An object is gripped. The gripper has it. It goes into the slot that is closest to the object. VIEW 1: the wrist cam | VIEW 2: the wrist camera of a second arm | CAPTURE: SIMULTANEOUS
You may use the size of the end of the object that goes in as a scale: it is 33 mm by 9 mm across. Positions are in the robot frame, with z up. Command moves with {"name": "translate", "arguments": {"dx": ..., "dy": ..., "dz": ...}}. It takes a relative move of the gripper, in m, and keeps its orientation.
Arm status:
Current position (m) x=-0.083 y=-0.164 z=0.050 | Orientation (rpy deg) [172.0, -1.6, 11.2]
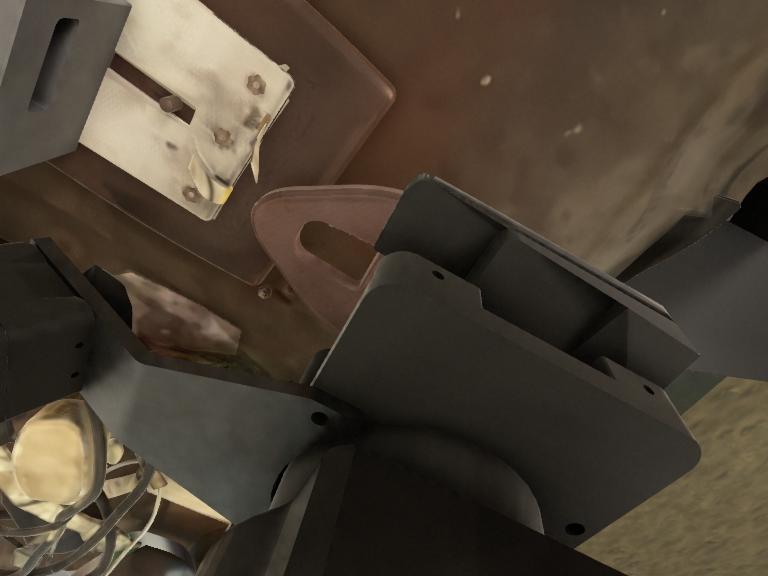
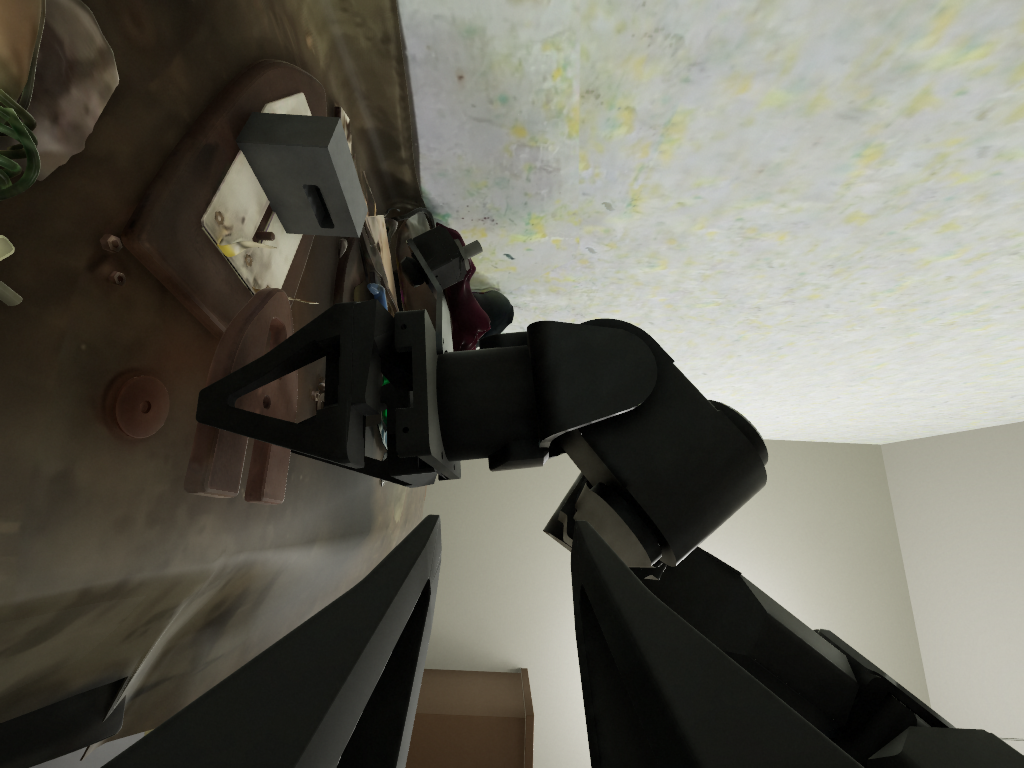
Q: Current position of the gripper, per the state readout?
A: x=-0.083 y=-0.164 z=0.050
